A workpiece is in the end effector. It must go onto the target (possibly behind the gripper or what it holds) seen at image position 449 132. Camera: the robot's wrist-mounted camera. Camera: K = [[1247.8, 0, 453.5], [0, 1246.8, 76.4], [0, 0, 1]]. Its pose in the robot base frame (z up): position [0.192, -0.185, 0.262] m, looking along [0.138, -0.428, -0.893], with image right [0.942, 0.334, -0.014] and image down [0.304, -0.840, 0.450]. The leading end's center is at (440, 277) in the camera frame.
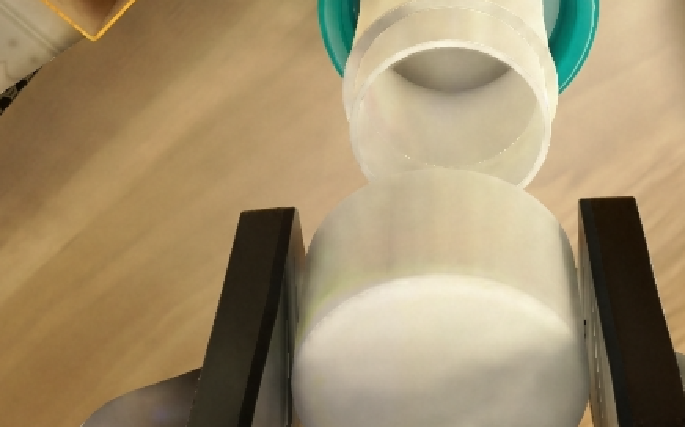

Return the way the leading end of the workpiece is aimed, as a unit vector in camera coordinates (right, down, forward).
[-0.01, -0.51, 0.86]

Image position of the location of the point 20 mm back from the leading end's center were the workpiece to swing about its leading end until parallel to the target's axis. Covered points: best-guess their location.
(435, 389)

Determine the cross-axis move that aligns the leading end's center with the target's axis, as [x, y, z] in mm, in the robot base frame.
[0.5, 0.2, 0.0]

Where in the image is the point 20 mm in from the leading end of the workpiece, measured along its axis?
(440, 400)

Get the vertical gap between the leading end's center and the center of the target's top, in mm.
36 mm

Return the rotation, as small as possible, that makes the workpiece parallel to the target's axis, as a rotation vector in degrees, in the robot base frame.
[-3, -3, 0]

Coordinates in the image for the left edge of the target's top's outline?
(346, 128)

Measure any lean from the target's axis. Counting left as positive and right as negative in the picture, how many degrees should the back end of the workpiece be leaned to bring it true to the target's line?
2°

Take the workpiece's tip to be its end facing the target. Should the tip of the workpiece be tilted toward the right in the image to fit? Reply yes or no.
yes

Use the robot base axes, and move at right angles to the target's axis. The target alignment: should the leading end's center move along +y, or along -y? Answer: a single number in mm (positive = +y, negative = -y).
0

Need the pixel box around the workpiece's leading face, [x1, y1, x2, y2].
[304, 166, 575, 377]

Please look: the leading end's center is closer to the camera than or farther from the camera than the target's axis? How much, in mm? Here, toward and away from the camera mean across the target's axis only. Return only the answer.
0 mm

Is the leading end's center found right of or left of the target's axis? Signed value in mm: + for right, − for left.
0

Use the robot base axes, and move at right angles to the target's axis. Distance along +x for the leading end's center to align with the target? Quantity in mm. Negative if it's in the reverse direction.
0

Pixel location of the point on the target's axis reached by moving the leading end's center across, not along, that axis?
(444, 277)

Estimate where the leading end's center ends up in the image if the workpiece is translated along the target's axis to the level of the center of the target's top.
(446, 132)

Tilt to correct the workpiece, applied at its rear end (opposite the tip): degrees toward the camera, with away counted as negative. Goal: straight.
4°

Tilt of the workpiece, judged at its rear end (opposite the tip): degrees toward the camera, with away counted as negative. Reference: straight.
-4°
